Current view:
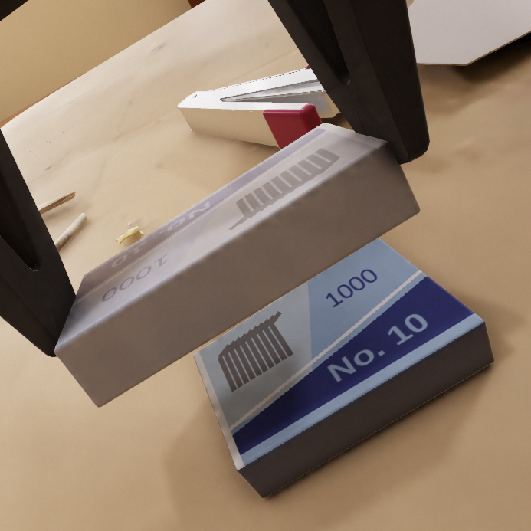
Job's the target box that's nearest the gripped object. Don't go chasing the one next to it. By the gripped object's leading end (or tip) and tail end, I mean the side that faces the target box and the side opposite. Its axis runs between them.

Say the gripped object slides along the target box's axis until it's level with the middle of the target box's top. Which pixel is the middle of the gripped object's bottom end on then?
[288, 350]
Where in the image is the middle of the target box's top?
[313, 338]
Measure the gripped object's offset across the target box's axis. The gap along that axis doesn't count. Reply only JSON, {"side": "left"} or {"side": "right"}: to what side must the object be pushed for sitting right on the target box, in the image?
{"side": "right"}
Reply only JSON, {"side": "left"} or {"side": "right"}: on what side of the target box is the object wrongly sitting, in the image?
{"side": "left"}
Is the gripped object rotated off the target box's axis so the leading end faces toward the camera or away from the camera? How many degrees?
16° toward
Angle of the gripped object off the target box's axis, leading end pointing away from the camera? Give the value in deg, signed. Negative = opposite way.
-16
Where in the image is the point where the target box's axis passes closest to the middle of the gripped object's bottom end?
[269, 260]
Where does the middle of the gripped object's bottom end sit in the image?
[242, 275]
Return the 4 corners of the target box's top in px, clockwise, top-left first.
[185, 353], [374, 233], [493, 318], [237, 472]
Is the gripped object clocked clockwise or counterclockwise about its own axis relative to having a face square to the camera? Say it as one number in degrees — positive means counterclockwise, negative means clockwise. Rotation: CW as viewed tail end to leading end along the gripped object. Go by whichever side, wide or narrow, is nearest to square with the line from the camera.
4
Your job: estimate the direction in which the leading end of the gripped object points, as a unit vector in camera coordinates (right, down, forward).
[0.53, 0.80, 0.27]
